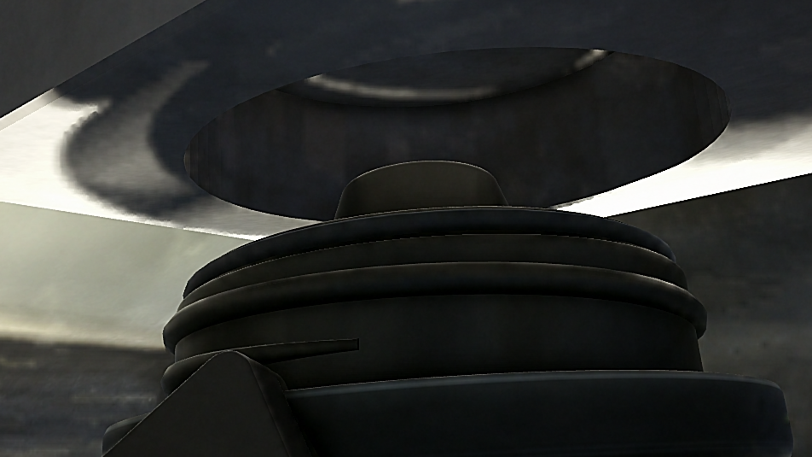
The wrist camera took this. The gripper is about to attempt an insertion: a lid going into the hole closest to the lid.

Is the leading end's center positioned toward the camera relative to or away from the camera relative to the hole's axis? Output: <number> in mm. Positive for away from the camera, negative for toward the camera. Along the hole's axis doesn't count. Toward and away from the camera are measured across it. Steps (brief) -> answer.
Leading end at x=419, y=190, hole at x=452, y=162
Gap along the axis ≈ 2.2 mm
Pushed straight in, it lands at x=418, y=176
Its miss has a component of 11.0 px away from the camera
Scale that way ≈ 1.86 px/mm
Offset = 11.0 / 1.86 = 5.9 mm
=> 5.9
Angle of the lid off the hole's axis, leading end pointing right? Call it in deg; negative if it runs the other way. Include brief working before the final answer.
Leading end at x=419, y=190
30 mm back along its center line: x=434, y=384
If it were straight, that would be at x=434, y=385
The difference has a component of 0.2 px right
At about 6.86 px/mm, that's 0.2 / 6.86 = 0.0 mm
Its rear end leans asin(0.0 / 30) = 0° that way
=> 0
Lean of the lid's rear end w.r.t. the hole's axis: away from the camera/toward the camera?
Toward
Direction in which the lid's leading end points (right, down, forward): [-0.06, -0.94, 0.33]
